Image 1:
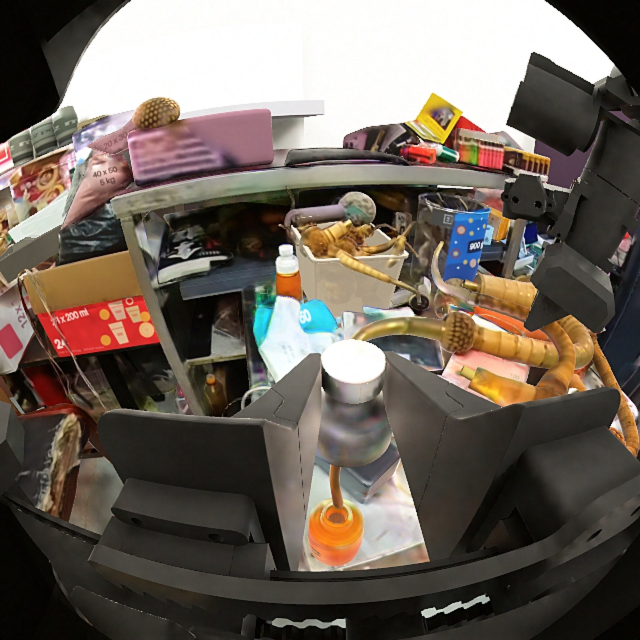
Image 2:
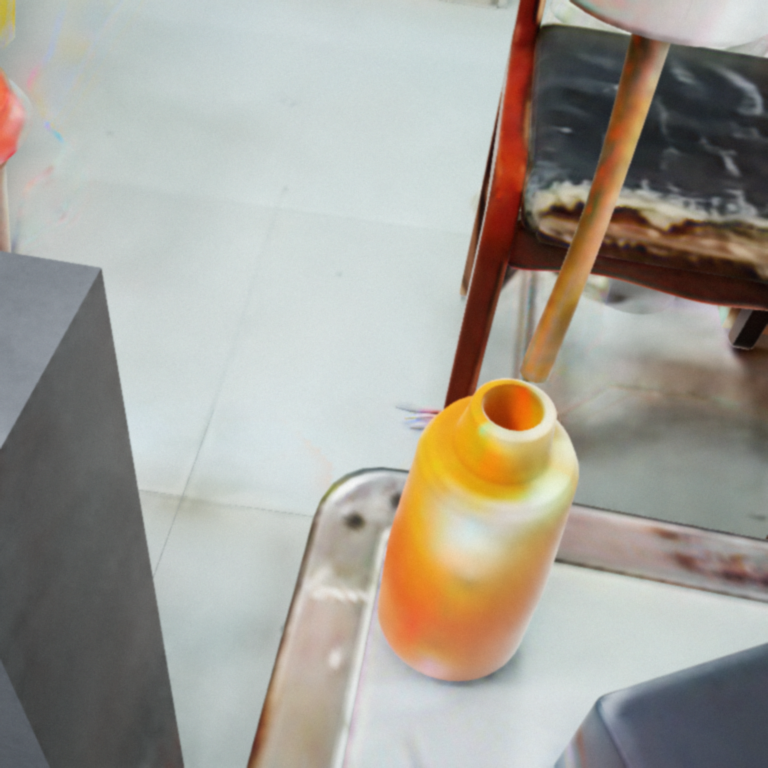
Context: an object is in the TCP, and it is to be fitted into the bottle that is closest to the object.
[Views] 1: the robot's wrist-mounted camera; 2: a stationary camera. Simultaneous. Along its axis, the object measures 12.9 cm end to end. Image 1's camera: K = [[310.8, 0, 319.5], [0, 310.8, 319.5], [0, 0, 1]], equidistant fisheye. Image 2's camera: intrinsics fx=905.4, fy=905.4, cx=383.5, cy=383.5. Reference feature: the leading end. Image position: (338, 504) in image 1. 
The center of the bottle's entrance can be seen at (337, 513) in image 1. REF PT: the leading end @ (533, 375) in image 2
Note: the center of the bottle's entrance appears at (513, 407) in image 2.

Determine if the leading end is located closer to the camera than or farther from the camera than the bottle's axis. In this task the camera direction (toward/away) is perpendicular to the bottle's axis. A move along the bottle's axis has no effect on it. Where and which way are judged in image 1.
Farther
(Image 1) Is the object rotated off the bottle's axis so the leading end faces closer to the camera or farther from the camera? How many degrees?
Closer, 1.6°
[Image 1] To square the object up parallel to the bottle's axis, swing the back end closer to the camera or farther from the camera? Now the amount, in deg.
Closer, 1.6°
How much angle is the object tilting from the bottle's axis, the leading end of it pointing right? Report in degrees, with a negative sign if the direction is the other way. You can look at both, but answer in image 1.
-0.2
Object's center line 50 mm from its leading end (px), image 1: (341, 470)
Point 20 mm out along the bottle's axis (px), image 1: (337, 504)
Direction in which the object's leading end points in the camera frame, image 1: [0.01, 0.83, 0.56]
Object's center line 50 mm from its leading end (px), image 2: (599, 192)
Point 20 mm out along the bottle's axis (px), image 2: (532, 347)
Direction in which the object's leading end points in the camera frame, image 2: [-0.12, 0.67, 0.74]
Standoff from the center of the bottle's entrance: 12.6 mm
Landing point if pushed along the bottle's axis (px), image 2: (522, 412)
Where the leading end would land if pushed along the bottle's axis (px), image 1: (337, 510)
